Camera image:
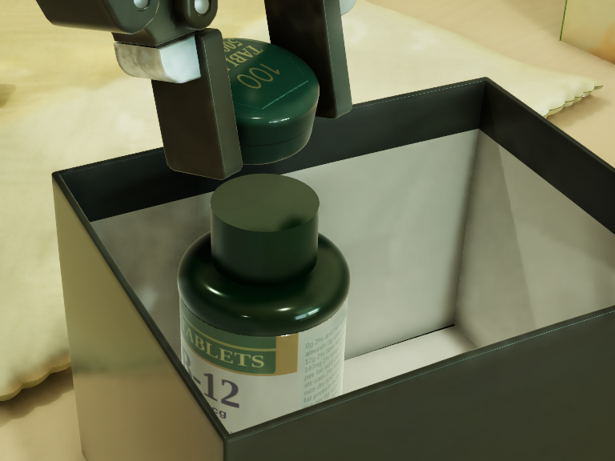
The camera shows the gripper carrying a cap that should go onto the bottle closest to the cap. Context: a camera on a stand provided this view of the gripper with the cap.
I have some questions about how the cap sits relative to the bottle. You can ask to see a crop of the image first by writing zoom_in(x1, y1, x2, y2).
zoom_in(170, 40, 410, 280)
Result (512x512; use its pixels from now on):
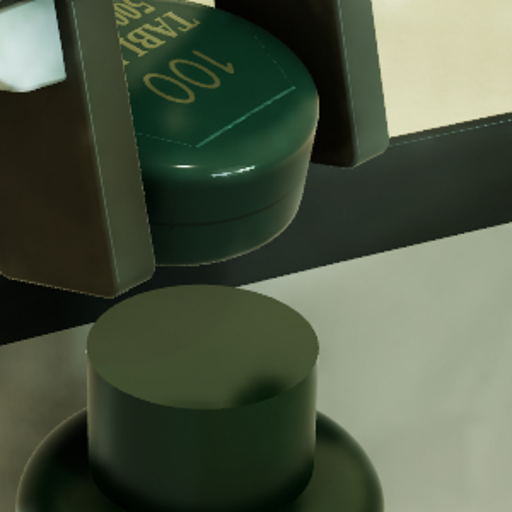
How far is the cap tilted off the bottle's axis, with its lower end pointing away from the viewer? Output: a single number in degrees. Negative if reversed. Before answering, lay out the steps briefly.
If it were straight, the cap would be seen about 61° from end-on
It's seen about 55° from end-on
Its rear end leans 61 - 55 = 6° toward the viewer, so its lower end points away from the viewer
=> +6
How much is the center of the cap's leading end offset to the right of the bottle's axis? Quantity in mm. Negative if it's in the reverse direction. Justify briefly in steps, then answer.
Lower end at (150, 175), bottle at (202, 344)
Gap along the axis ≈ 23.4 mm
Pushed straight on, it lands at (150, 330)
Its miss has a component of 52.6 px to the left
Scale that way ≈ 7.55 px/mm
Offset = 52.6 / 7.55 = 7.0 mm
=> -7.0
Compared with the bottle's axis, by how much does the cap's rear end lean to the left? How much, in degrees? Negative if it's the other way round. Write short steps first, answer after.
Lower end at (150, 175)
10 mm back along its center line: (158, 110)
If it were straight, that would be at (150, 104)
The difference has a component of 9.0 px to the right
At about 7.97 px/mm, that's 9.0 / 7.97 = 1.1 mm
Its rear end leans asin(1.1 / 10) = 6° that way, so its lower end points to the left
=> -6
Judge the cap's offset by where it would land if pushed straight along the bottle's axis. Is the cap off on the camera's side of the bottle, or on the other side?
the other side
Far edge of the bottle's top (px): (202, 283)
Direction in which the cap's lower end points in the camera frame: [-0.15, 0.75, 0.64]
